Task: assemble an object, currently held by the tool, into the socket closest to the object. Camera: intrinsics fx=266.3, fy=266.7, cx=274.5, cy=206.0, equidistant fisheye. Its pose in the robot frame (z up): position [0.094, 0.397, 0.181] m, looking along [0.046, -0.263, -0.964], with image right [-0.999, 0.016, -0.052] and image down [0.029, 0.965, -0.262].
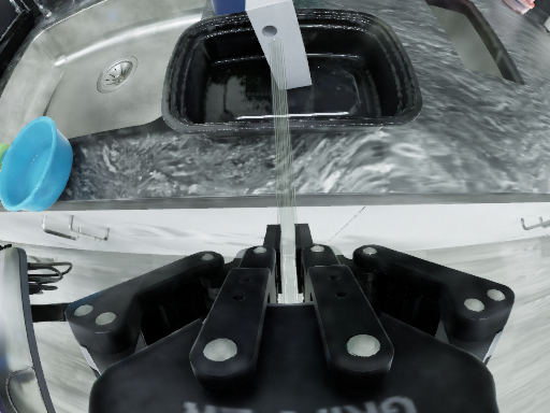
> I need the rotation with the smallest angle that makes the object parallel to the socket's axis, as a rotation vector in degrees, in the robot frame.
[-1, 0, 1]
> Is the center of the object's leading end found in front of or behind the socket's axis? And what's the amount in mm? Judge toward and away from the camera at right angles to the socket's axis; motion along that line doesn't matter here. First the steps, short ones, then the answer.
Leading end at [275, 42], socket at [269, 31]
Gap along the axis ≈ 13.5 mm
Pushed straight in, it lands at [274, 32]
Its miss has a component of 1.8 px away from the viewer
Scale that way ≈ 0.93 px/mm
Offset = 1.8 / 0.93 = 1.9 mm
So: 1.9 mm behind
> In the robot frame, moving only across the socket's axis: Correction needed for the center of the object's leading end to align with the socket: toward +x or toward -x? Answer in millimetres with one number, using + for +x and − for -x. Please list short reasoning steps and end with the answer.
Move to the right ≈ -4.1 mm, along [-1.00, -0.04, 0.00]
Move away from the viewer ≈ -1.9 mm, along [0.00, 0.00, -1.00]
x: -4.1 × -1.0 + -1.9 × 0.0 = 4.1 mm
So: 4.1
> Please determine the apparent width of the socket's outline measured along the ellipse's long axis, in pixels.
16
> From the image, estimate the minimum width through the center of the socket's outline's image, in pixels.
12
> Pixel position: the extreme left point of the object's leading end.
[269, 43]
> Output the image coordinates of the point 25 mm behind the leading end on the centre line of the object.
[277, 63]
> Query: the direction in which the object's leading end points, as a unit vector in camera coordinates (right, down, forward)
[-0.04, -0.96, 0.28]
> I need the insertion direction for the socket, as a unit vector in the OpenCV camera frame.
[-0.06, -0.96, 0.26]
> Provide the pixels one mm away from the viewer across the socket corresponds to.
0.9
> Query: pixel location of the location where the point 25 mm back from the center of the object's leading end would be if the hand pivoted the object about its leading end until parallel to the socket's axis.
[277, 63]
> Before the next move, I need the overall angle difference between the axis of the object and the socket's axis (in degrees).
1
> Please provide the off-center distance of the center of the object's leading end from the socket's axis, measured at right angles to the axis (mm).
4.5
